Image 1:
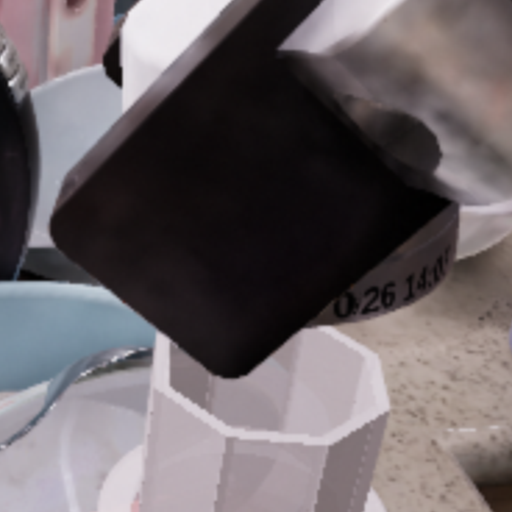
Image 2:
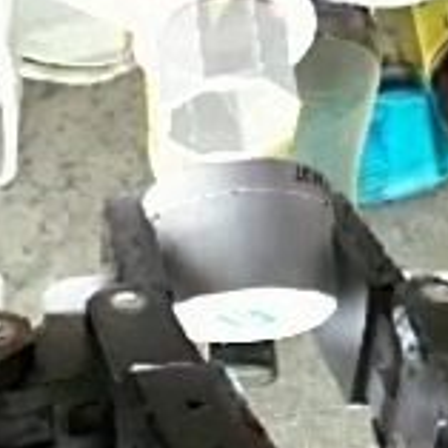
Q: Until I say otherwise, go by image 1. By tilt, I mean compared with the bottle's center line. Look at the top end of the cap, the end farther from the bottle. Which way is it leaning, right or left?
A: Left
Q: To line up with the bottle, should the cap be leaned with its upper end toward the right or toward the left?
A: Its upper end should be leaned toward the right.
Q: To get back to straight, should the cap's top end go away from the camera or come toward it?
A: Away
